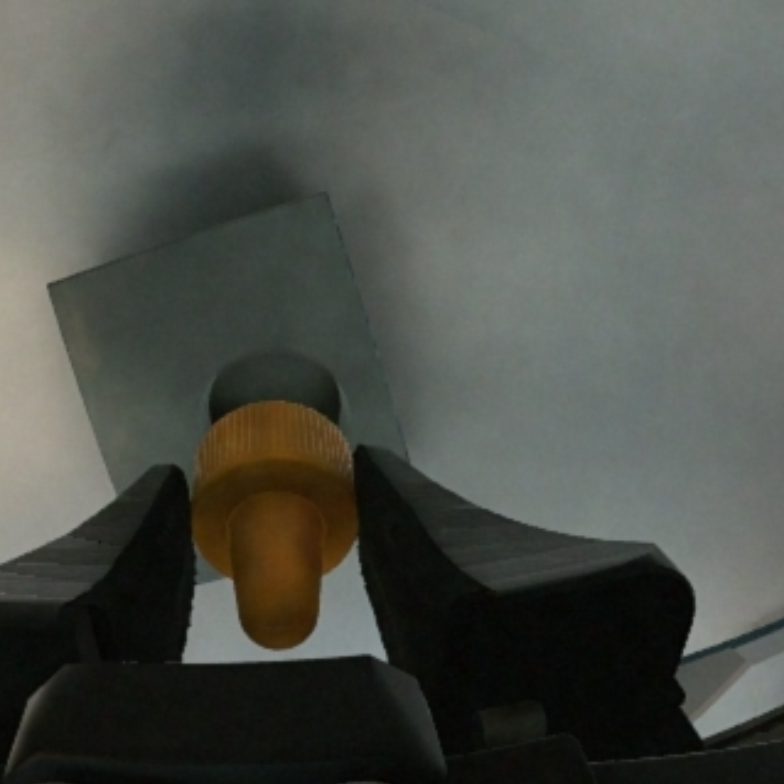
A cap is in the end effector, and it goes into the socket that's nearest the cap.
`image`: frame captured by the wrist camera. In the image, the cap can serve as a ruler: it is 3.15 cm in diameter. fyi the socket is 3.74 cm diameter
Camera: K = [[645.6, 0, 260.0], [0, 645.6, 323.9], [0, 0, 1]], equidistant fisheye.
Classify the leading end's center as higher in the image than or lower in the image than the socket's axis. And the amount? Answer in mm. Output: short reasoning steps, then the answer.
Leading end at (273, 470), socket at (274, 426)
Gap along the axis ≈ 27.7 mm
Pushed straight in, it lands at (274, 440)
Its miss has a component of 14.0 px toward the bottom of the picture
Scale that way ≈ 4.04 px/mm
Offset = 14.0 / 4.04 = 3.5 mm
Final answer: lower, 3.5 mm
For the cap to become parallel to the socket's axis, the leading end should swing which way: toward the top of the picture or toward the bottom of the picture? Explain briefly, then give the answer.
Leading end at (273, 470)
30 mm back along its center line: (276, 566)
If it were straight, that would be at (271, 521)
The difference has a component of 48.3 px toward the bottom of the picture
At about 5.8 px/mm, that's 48.3 / 5.8 = 8.3 mm
Its back end leans asin(8.3 / 30) = 16° that way, so its leading end points toward the top of the picture
Final answer: down
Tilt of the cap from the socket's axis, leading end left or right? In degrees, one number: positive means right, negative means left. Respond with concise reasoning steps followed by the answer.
Leading end at (273, 470)
30 mm back along its center line: (276, 566)
If it were straight, that would be at (271, 521)
The difference has a component of 5.5 px right
At about 6.37 px/mm, that's 5.5 / 6.37 = 0.9 mm
Its back end leans asin(0.9 / 30) = 2° that way, so its leading end points left
Final answer: -2
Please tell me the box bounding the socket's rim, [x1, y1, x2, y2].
[197, 349, 351, 499]
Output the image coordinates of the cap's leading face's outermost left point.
(194, 470)
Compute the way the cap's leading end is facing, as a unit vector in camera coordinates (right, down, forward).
[0.00, -0.32, 0.95]
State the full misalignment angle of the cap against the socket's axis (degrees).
16°
